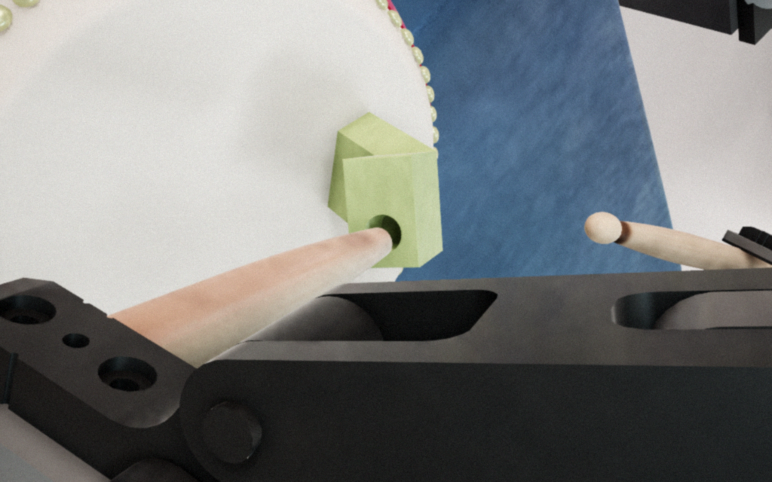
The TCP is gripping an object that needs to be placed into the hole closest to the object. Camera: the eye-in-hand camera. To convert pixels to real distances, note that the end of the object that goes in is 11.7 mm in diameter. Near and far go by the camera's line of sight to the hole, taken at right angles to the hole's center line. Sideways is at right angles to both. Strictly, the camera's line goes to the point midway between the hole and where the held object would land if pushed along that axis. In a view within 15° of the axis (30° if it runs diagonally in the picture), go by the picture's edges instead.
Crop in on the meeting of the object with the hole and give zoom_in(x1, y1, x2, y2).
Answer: zoom_in(340, 170, 480, 310)
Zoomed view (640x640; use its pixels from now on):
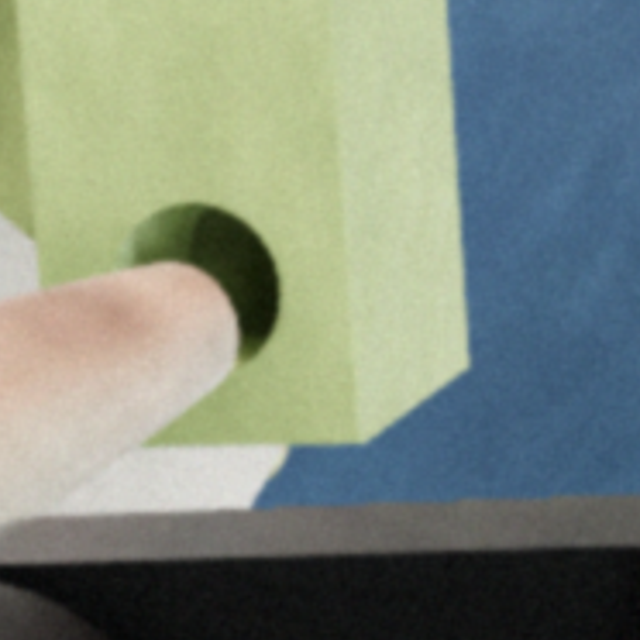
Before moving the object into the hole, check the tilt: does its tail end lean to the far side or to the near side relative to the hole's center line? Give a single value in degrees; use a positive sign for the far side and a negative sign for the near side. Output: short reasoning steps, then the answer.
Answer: If it were straight, the object would be seen about 21° from end-on
It's seen about 27° from end-on
Its tail end leans 27 - 21 = 6° to the far side, so its leading end points to the near side
Final answer: 6
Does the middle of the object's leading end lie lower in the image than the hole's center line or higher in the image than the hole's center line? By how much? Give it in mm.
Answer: 1.9 mm lower
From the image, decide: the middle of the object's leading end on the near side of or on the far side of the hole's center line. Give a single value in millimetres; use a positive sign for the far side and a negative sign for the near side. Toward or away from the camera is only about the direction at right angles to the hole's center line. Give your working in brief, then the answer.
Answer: Leading end at (183, 326), hole at (195, 291)
Gap along the axis ≈ 12.2 mm
Pushed straight in, it lands at (239, 299)
Its miss has a component of 35.8 px to the near side
Scale that way ≈ 13.33 px/mm
Offset = 35.8 / 13.33 = 2.7 mm
Final answer: -2.7
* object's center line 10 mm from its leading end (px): (118, 356)
